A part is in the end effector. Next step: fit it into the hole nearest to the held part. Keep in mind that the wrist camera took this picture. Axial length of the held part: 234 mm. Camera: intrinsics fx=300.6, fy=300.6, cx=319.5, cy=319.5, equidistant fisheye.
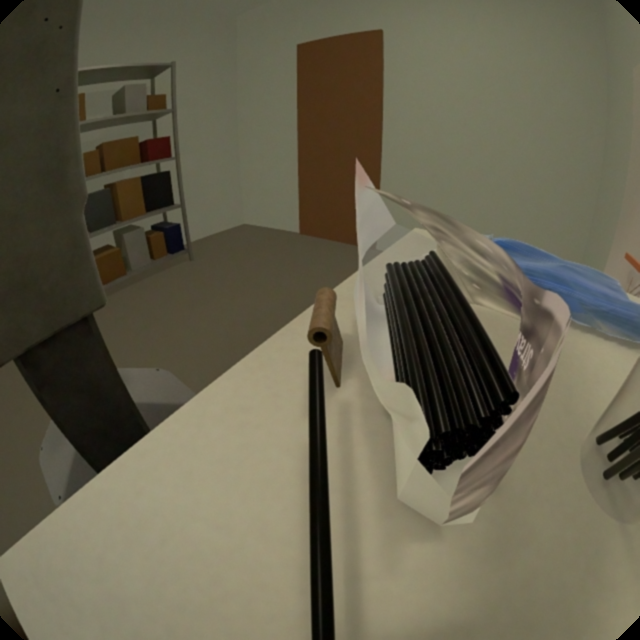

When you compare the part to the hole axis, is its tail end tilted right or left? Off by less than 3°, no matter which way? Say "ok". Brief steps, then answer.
Leading end at (315, 353)
50 mm back along its center line: (317, 422)
If it were straight, that would be at (305, 417)
The difference has a component of 13.2 px right
At about 2.01 px/mm, that's 13.2 / 2.01 = 6.6 mm
Its tail end leans asin(6.6 / 50) = 8° that way, so its leading end points left
=> Right
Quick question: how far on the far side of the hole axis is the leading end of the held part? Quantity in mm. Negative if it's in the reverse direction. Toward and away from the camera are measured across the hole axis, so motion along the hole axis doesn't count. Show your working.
Leading end at (315, 353), hole at (319, 337)
Gap along the axis ≈ 24.1 mm
Pushed straight in, it lands at (319, 331)
Its miss has a component of 5.7 px to the near side
Scale that way ≈ 1.18 px/mm
Offset = 5.7 / 1.18 = 4.8 mm
=> -4.8
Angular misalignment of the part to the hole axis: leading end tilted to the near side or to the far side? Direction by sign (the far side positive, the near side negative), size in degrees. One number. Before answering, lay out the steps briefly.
Leading end at (315, 353)
50 mm back along its center line: (317, 422)
If it were straight, that would be at (305, 417)
The difference has a component of 4.5 px to the far side
At about 1.21 px/mm, that's 4.5 / 1.21 = 3.7 mm
Its tail end leans asin(3.7 / 50) = 4° that way, so its leading end points to the near side
=> -4
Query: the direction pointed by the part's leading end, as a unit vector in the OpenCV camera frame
[-0.03, -0.61, 0.79]
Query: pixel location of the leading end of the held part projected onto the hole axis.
(316, 359)
